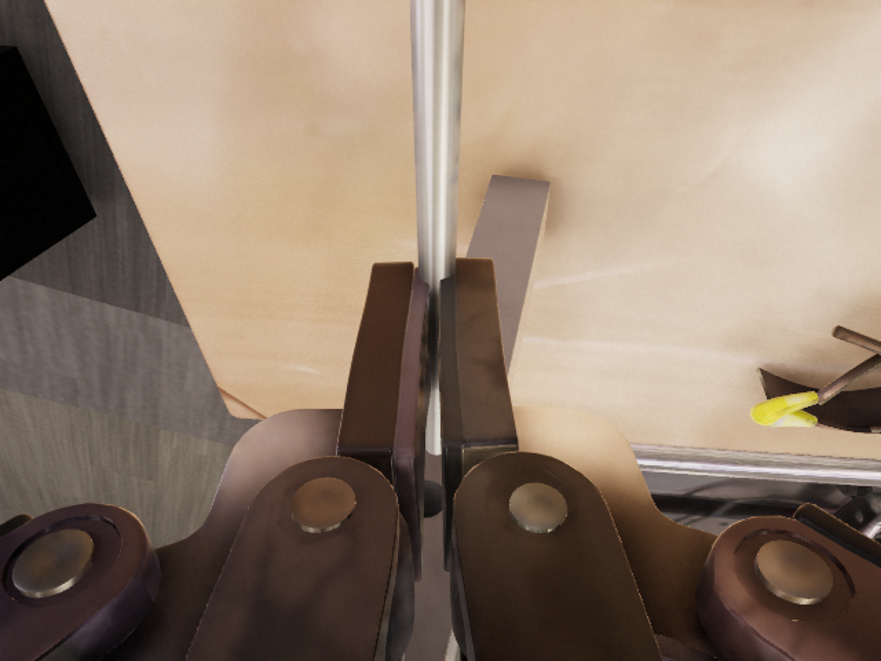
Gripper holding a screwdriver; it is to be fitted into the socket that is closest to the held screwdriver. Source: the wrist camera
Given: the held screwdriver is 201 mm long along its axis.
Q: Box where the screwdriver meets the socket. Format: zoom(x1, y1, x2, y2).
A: zoom(310, 350, 510, 550)
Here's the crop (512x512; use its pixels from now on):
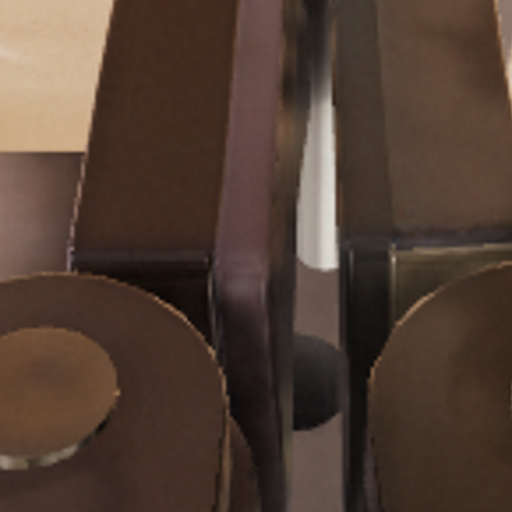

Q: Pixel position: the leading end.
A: (325, 246)

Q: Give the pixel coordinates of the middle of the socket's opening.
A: (296, 380)

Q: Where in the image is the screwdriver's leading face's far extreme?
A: (323, 220)

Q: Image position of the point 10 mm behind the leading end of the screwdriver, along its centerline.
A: (322, 157)

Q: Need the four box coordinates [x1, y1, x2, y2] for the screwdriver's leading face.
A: [293, 220, 358, 274]

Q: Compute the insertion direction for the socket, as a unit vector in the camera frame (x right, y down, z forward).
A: [0.02, 0.66, 0.75]

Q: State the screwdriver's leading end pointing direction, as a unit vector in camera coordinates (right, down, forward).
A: [0.02, 0.70, 0.71]

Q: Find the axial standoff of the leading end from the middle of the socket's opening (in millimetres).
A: 19.6

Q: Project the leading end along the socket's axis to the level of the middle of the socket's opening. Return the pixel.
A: (332, 379)

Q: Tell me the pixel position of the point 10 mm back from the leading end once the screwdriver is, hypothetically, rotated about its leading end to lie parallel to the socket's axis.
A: (321, 164)

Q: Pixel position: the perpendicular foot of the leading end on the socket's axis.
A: (285, 248)

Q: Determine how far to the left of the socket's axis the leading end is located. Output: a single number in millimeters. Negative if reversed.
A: -2.8

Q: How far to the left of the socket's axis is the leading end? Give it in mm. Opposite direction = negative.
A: -2.8
